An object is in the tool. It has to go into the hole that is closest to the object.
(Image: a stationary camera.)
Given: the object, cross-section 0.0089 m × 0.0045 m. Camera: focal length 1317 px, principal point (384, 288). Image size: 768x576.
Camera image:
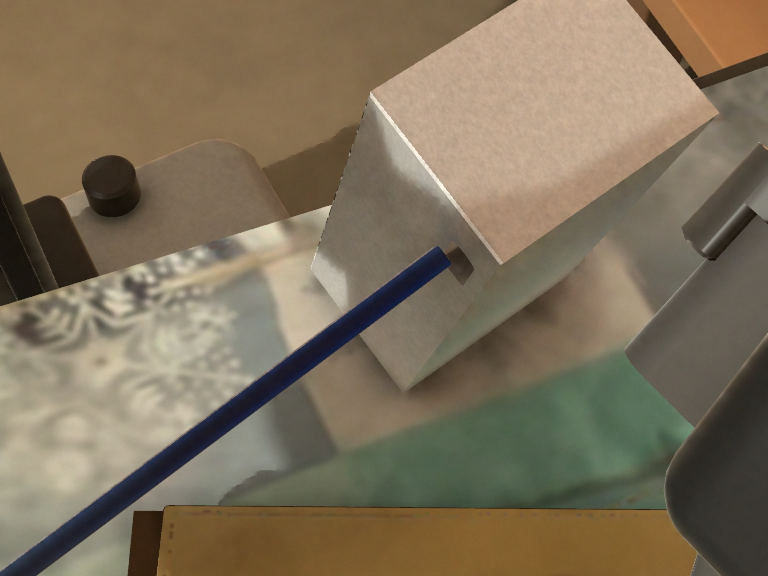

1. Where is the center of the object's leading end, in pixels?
(442, 255)

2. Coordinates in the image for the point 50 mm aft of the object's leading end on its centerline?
(229, 414)

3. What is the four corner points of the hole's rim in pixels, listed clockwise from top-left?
(452, 238), (475, 268), (462, 286), (440, 258)

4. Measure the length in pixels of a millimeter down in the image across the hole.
5.2

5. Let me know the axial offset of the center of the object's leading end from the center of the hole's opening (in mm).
3.1 mm

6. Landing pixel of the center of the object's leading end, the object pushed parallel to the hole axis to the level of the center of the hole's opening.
(454, 247)

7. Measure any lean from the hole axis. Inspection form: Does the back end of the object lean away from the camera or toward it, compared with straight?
The back end leans 13° away from the camera.

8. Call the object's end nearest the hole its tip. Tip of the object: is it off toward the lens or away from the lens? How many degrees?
Toward the lens, 13°

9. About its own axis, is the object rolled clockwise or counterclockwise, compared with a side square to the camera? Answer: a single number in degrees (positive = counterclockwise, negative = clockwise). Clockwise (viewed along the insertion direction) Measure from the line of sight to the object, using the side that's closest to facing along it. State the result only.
-3

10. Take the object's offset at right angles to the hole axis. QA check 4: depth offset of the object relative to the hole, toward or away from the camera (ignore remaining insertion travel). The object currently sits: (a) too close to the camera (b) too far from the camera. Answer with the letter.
a

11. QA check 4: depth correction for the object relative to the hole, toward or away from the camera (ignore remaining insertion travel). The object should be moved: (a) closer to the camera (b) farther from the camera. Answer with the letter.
b

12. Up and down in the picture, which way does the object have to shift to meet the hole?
Down

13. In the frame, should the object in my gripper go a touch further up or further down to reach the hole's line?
down

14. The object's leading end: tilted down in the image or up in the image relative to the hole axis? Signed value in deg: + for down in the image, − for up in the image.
-2

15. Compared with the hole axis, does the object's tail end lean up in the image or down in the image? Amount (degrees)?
down, 2°

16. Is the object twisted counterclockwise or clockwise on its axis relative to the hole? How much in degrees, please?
clockwise, 11°
